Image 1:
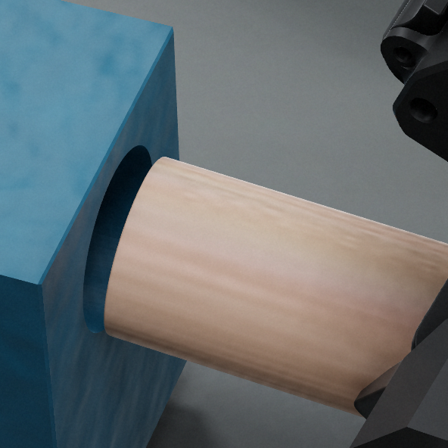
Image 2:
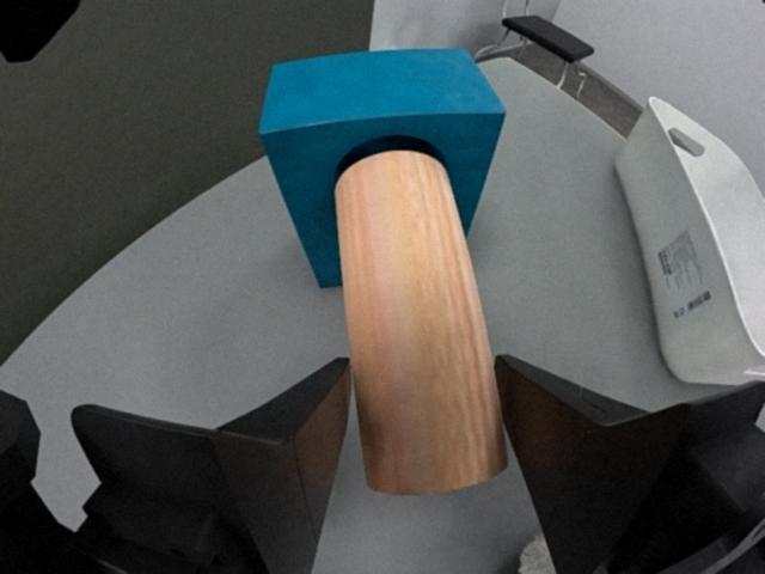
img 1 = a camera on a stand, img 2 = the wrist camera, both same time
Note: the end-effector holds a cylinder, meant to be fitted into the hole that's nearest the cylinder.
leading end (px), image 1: [136, 245]
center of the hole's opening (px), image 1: [118, 239]
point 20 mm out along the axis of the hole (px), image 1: [199, 260]
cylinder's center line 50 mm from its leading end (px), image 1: [341, 310]
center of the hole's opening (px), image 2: [391, 179]
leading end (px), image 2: [391, 188]
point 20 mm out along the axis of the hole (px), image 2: [398, 219]
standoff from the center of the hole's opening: 4.6 mm
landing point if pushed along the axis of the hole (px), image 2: [390, 179]
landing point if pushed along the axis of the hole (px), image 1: [118, 241]

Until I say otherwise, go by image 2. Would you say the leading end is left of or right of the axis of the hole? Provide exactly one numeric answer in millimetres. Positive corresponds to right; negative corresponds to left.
-0.4

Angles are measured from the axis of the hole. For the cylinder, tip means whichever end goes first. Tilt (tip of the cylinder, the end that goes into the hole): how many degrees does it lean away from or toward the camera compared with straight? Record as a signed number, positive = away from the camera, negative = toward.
-5°

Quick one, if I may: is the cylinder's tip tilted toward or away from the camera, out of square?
Toward

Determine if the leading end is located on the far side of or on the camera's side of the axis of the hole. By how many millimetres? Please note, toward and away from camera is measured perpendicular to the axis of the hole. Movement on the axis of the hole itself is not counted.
far side, 0.2 mm

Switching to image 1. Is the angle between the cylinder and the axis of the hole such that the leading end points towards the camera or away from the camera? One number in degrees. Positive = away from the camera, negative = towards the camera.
-4

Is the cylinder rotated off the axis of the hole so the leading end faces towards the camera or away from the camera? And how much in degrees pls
towards, 4°
